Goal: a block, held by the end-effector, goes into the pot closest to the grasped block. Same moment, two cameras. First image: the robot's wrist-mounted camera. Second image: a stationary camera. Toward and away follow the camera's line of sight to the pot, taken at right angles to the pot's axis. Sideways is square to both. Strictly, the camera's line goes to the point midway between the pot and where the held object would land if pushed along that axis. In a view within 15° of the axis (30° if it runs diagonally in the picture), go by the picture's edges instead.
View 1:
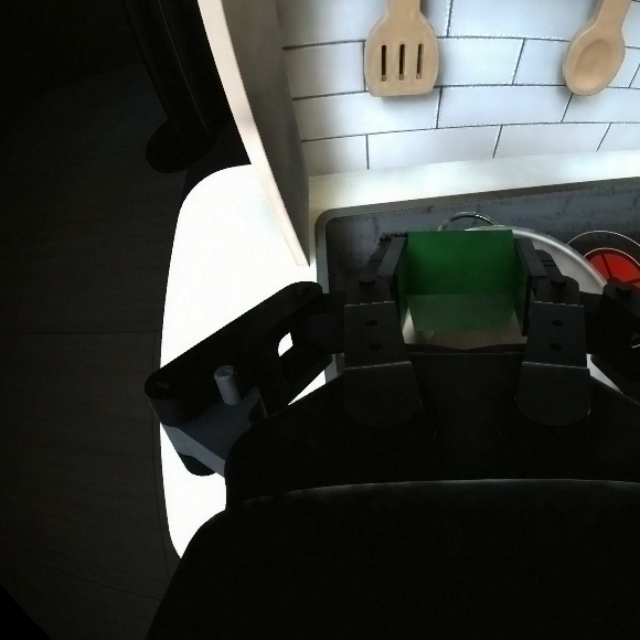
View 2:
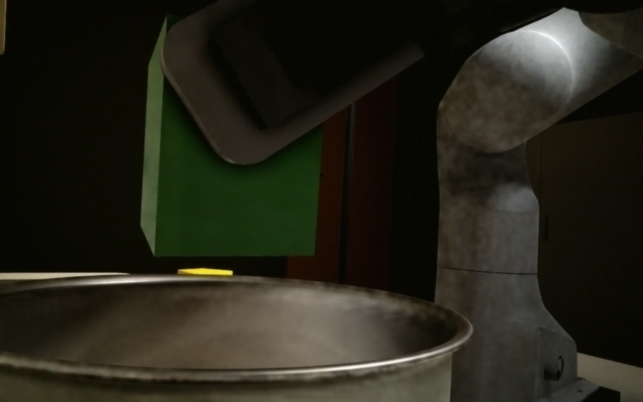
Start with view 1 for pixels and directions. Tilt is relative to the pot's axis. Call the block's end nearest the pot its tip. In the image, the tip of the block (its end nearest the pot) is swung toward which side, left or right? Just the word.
right
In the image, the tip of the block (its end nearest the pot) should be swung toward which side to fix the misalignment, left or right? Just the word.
left
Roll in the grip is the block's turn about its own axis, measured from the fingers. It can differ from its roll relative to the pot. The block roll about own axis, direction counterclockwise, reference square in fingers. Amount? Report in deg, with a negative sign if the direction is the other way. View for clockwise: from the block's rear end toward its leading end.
2
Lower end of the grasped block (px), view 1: (460, 302)
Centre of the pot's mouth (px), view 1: (514, 334)
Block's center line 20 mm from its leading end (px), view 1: (461, 281)
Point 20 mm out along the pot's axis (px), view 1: (525, 319)
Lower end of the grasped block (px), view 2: (215, 238)
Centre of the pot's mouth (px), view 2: (225, 299)
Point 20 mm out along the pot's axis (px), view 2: (230, 222)
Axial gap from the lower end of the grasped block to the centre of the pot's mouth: 16 mm
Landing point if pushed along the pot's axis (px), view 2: (209, 322)
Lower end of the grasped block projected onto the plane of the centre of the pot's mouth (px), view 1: (455, 315)
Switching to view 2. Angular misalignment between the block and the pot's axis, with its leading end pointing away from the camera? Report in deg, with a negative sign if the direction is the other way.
6
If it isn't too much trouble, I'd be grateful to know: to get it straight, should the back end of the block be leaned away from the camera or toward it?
Away
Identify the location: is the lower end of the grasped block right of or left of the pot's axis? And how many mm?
3 mm left
